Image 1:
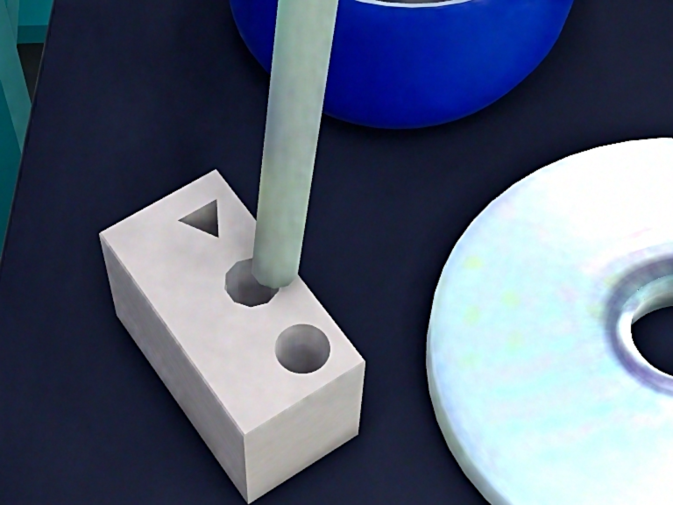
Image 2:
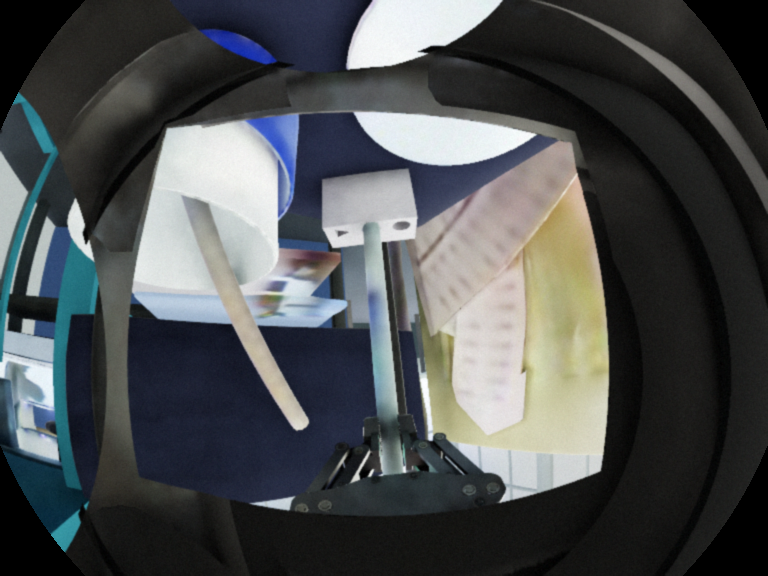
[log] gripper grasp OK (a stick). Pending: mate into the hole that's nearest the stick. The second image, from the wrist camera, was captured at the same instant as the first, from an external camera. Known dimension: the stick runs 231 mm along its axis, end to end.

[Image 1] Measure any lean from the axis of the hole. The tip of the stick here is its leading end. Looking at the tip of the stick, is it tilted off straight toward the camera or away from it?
Toward

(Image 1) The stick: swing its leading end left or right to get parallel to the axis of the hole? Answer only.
Right

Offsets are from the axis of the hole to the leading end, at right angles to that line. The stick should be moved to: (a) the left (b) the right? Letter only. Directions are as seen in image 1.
a

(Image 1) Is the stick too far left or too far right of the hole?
right

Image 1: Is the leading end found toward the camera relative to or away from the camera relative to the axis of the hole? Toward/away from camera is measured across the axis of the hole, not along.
Away

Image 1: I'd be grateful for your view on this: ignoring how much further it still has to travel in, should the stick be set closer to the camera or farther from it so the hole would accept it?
closer
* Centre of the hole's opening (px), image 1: (252, 282)
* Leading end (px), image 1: (274, 268)
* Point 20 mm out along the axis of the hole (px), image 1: (250, 244)
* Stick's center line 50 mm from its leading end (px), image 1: (288, 155)
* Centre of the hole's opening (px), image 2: (371, 229)
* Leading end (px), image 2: (371, 226)
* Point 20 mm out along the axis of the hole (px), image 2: (373, 252)
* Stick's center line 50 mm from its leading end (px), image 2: (376, 286)
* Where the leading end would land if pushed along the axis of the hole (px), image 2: (371, 224)
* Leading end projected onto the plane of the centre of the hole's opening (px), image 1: (274, 271)

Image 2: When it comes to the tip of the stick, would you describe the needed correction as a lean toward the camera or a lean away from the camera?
Toward

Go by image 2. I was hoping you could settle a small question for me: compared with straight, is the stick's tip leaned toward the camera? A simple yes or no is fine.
No
